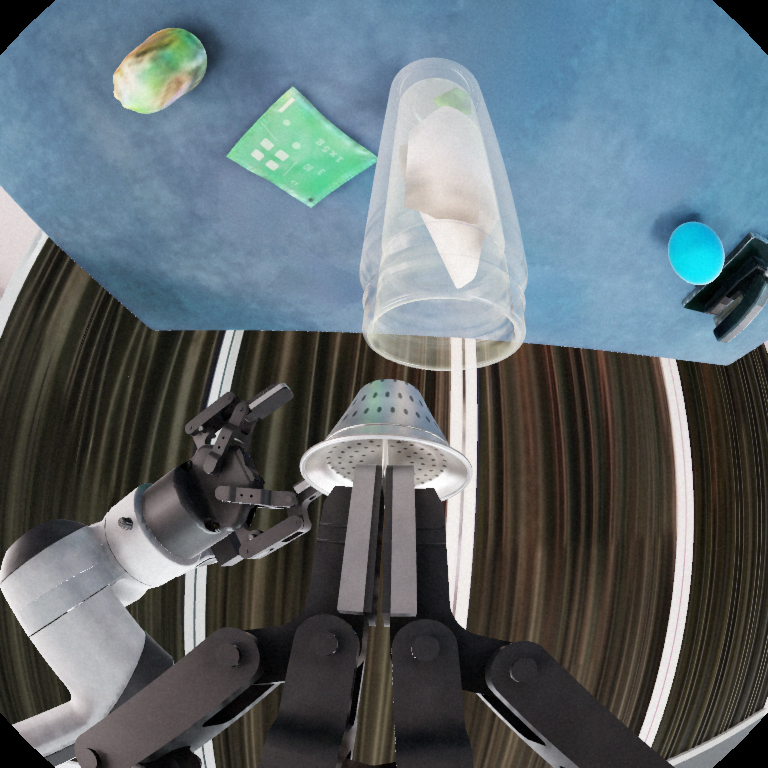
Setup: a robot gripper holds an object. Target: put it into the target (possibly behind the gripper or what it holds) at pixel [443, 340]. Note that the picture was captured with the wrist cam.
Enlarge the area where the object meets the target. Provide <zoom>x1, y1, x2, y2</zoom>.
<zoom>200, 130, 620, 550</zoom>
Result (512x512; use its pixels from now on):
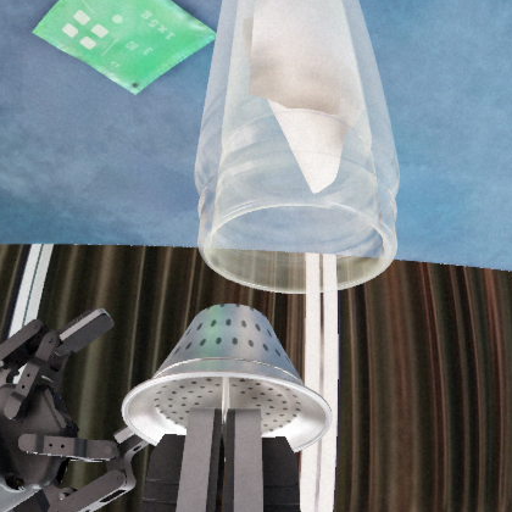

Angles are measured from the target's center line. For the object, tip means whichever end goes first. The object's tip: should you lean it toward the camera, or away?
toward

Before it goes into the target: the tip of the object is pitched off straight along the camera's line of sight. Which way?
Away from the lens

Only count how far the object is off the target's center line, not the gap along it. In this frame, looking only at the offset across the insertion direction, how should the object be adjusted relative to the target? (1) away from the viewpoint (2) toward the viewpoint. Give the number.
1

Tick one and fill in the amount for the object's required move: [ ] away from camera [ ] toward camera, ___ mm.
Away from camera, 2 mm

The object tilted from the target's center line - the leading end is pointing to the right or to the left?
left
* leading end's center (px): (231, 328)
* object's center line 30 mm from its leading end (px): (225, 439)
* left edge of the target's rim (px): (209, 253)
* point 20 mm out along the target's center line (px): (296, 325)
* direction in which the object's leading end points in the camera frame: [0.05, -0.77, 0.64]

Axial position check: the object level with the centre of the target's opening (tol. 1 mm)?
no
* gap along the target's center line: 22 mm
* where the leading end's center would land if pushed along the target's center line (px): (237, 251)
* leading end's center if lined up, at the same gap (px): (296, 333)
